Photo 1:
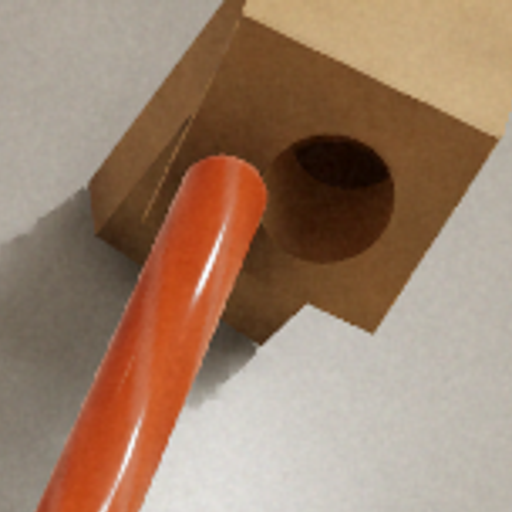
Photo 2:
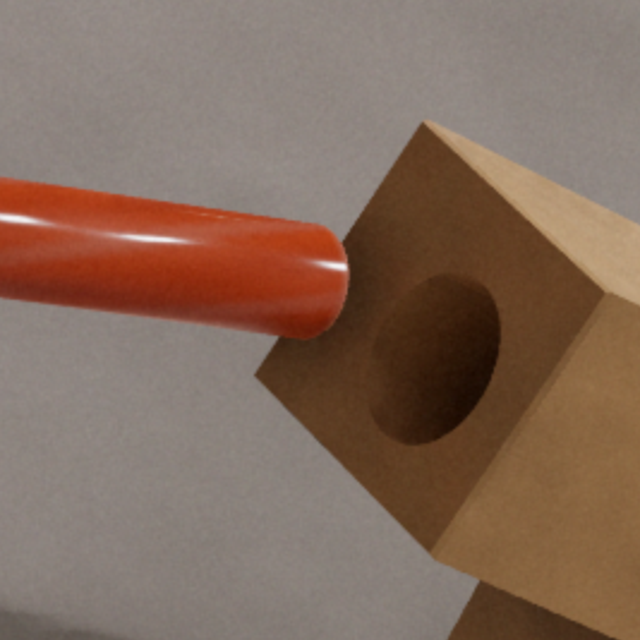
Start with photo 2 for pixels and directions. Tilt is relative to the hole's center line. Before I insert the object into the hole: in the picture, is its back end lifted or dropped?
Dropped
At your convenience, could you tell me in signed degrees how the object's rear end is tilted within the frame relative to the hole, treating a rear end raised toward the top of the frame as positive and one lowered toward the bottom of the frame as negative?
-13°
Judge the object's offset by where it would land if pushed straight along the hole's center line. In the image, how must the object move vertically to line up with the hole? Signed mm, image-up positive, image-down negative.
-1.4 mm
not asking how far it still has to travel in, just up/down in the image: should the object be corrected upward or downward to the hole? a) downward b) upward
a
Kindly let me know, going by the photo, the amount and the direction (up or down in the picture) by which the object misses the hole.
Up, 1.4 mm
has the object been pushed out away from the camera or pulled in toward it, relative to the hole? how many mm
pushed out away from the camera, 9.5 mm
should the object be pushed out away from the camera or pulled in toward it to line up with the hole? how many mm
pulled in toward the camera, 9.5 mm
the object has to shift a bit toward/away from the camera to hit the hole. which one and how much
toward, 9.5 mm
